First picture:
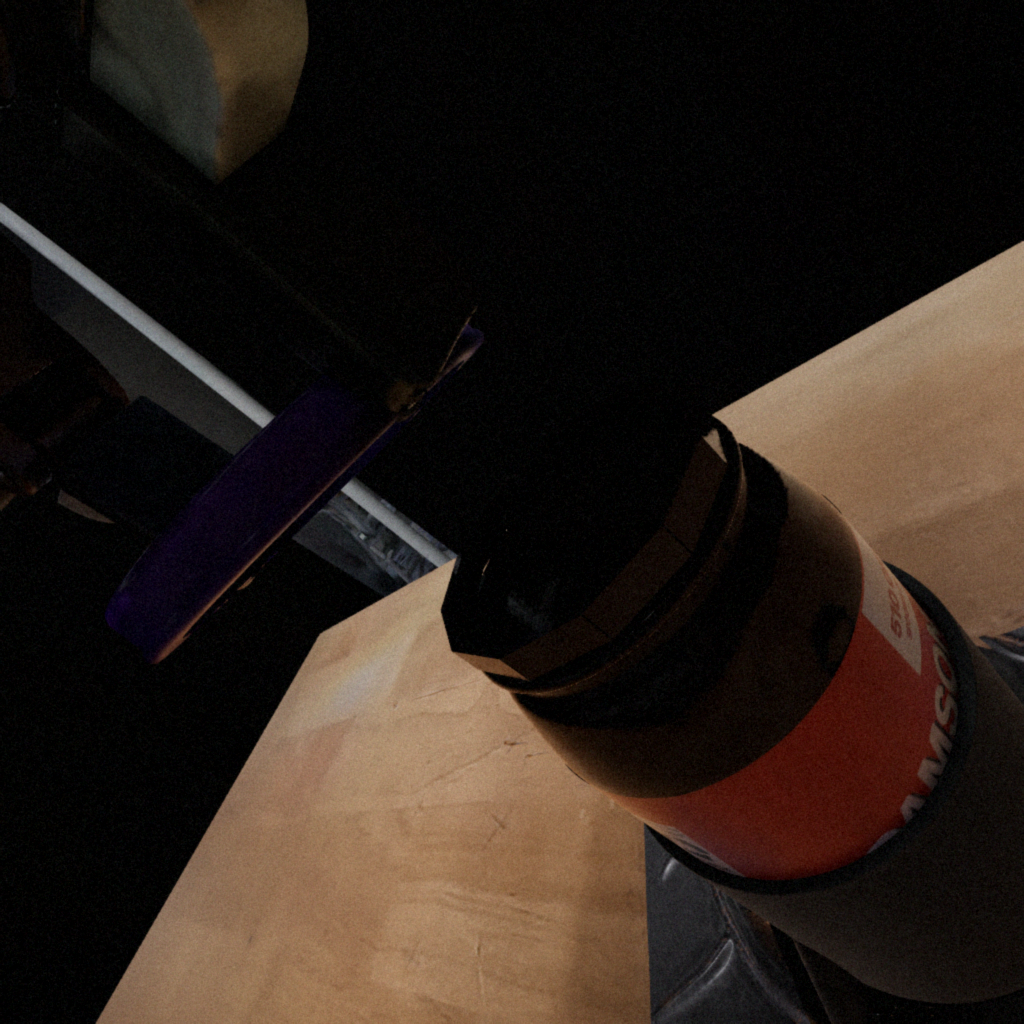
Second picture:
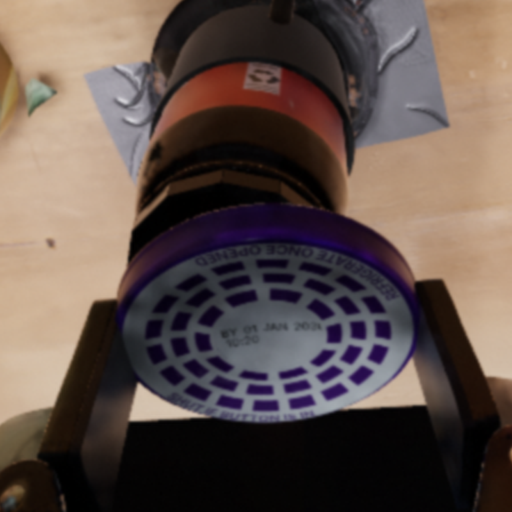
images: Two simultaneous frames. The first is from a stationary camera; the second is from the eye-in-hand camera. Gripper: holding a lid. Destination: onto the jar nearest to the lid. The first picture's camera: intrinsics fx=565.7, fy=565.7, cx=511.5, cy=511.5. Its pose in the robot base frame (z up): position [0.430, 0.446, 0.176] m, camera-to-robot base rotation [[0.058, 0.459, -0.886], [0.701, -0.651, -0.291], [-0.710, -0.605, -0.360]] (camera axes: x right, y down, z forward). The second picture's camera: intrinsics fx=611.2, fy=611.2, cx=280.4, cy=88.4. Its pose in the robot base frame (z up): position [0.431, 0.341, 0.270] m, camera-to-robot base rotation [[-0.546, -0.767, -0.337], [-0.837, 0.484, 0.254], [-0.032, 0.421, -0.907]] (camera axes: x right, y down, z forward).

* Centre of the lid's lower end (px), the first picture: (333, 491)
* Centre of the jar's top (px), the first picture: (553, 508)
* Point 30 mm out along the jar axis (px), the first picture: (424, 393)
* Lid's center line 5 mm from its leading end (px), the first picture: (309, 468)
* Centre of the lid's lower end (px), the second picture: (268, 310)
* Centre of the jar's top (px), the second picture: (230, 272)
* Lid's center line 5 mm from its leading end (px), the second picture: (268, 329)
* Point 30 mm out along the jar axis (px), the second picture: (217, 358)
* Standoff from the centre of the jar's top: 31.1 mm
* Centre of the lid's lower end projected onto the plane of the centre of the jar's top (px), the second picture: (274, 224)
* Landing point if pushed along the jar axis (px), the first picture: (478, 599)

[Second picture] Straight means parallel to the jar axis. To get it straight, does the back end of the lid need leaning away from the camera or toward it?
Toward the camera

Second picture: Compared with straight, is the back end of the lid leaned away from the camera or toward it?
Away from the camera

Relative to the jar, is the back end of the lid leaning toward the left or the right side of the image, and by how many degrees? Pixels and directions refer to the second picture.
Toward the right side, 5 degrees

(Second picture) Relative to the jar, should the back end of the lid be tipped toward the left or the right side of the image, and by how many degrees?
Toward the left side, 5 degrees

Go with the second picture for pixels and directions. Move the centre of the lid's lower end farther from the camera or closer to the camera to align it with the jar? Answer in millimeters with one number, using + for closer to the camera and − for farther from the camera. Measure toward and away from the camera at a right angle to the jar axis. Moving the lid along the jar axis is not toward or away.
-18.3

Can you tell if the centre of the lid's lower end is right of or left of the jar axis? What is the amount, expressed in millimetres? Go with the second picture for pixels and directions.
Right, 10.5 mm

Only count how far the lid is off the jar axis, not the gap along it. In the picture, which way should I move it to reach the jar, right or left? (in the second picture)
left
